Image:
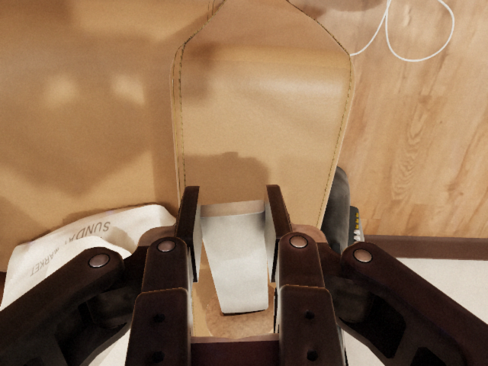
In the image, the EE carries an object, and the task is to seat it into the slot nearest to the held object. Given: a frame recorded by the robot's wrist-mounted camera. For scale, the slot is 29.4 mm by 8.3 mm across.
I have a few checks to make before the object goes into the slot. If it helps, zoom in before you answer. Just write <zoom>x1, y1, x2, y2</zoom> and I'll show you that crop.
<zoom>130, 140, 340, 350</zoom>
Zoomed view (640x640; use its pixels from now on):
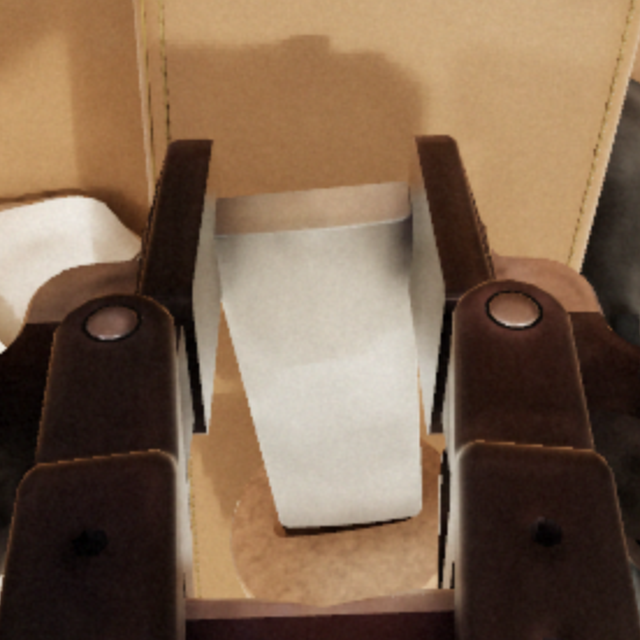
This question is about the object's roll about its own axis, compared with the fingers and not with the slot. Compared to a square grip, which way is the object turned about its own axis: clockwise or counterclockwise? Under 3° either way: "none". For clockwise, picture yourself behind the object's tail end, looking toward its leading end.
none
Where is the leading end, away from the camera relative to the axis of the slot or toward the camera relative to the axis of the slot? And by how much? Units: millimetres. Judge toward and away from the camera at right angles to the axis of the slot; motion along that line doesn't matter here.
Toward, 2.7 mm
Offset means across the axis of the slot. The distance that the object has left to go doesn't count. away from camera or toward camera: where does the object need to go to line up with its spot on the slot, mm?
away from camera, 2.7 mm
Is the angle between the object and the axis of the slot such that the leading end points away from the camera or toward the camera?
Away
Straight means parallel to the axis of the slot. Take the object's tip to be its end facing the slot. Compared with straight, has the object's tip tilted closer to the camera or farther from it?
Farther from the camera.
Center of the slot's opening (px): (343, 513)
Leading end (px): (350, 507)
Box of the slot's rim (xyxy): [273, 488, 413, 537]
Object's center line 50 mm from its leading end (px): (330, 370)
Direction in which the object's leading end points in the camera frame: [0.07, 0.72, 0.69]
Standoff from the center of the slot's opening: 4.8 mm
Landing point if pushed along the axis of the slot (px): (355, 521)
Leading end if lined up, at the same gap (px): (338, 499)
